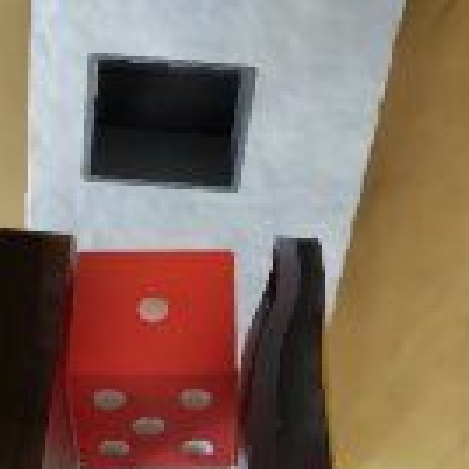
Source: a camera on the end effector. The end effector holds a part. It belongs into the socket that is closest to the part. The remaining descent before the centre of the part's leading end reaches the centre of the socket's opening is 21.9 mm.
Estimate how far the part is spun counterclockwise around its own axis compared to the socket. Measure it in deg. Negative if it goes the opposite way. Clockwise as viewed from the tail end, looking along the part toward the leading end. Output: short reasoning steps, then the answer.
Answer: Across its leading end, its midline runs from (81, 299) to (234, 298)
Matched to the socket, that would run from (81, 293) to (234, 304)
So it's rolled about 6° counterclockwise
Answer: 6
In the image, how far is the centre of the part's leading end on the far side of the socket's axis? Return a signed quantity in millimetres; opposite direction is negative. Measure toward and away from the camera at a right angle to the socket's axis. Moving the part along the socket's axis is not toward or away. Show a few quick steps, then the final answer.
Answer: Leading end at (158, 298), socket at (166, 125)
Gap along the axis ≈ 21.9 mm
Pushed straight in, it lands at (165, 148)
Its miss has a component of 23.3 px to the far side
Scale that way ≈ 7.54 px/mm
Offset = 23.3 / 7.54 = 3.1 mm
Answer: 3.1
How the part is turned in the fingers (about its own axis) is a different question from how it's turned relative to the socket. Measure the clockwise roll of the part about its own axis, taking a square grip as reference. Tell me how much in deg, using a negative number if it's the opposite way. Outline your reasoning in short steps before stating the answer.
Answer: Across its leading end, its midline runs from (81, 299) to (234, 298)
Square in the fingers, that would run from (81, 299) to (234, 298)
So it's rolled about 0°
Answer: 0
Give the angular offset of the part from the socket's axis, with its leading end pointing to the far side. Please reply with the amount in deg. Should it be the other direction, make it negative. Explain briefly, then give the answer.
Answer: If it were straight, the part would be seen about 46° from end-on
It's seen about 50° from end-on
Its tail end leans 50 - 46 = 4° to the far side, so its leading end points to the near side
Answer: -4
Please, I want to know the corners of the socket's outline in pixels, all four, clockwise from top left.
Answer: (95, 58), (249, 71), (232, 187), (88, 175)
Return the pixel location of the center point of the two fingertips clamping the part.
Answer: (159, 305)
